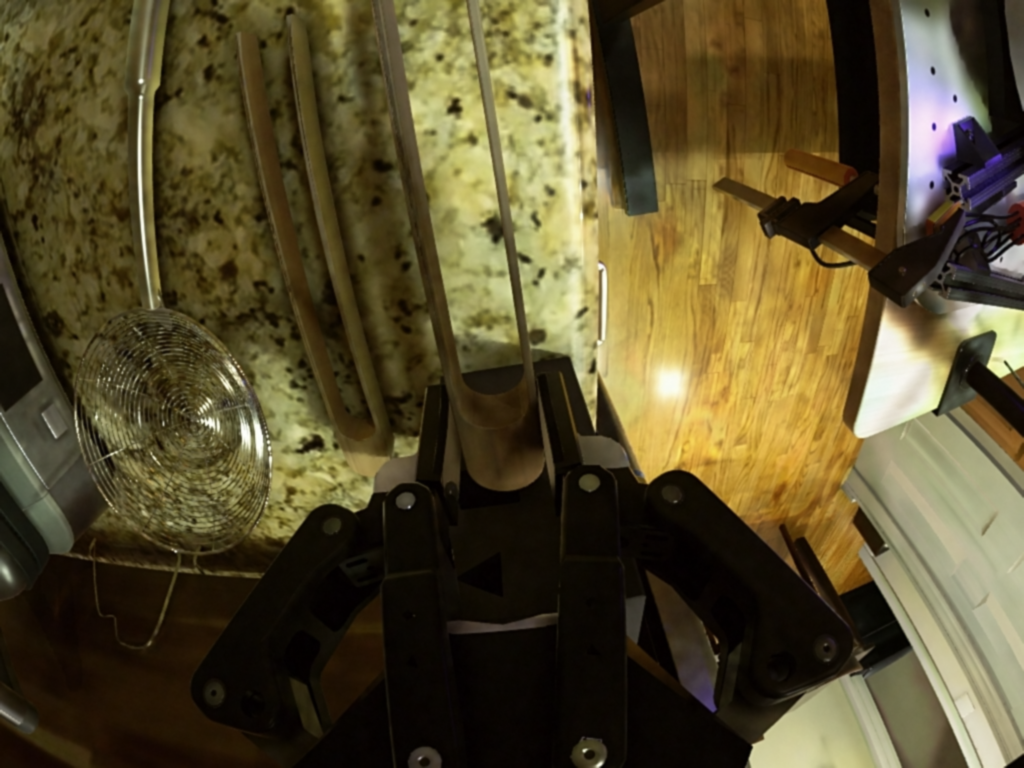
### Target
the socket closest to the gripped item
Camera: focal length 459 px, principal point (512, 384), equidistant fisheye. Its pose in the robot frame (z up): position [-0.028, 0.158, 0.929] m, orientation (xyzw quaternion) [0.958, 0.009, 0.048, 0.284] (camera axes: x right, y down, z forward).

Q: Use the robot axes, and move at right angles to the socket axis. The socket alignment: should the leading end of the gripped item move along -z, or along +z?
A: -z
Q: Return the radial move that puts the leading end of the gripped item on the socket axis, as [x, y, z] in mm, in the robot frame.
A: [-10.4, -2.0, -2.8]
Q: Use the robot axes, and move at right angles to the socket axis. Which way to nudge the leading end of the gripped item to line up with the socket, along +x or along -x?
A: -x
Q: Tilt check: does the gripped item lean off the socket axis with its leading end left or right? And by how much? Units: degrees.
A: 1° left
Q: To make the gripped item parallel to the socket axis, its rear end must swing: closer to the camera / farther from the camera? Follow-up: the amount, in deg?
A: 1° closer
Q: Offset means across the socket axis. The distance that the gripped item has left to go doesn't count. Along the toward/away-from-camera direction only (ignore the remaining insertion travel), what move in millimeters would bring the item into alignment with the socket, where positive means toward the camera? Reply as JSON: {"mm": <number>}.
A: {"mm": -3.9}
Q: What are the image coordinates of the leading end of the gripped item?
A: (509, 472)
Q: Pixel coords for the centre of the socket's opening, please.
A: (482, 486)
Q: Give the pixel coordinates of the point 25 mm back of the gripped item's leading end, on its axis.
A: (498, 414)
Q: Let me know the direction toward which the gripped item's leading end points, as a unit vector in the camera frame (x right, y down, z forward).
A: [0.13, 0.84, 0.53]
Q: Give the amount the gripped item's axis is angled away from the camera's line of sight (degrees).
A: 47
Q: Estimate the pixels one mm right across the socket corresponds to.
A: 2.8
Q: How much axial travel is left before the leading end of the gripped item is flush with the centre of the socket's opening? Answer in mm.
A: 7.7 mm
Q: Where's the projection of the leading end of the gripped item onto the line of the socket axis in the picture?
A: (478, 471)
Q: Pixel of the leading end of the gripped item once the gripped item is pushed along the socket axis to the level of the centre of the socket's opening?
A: (512, 487)
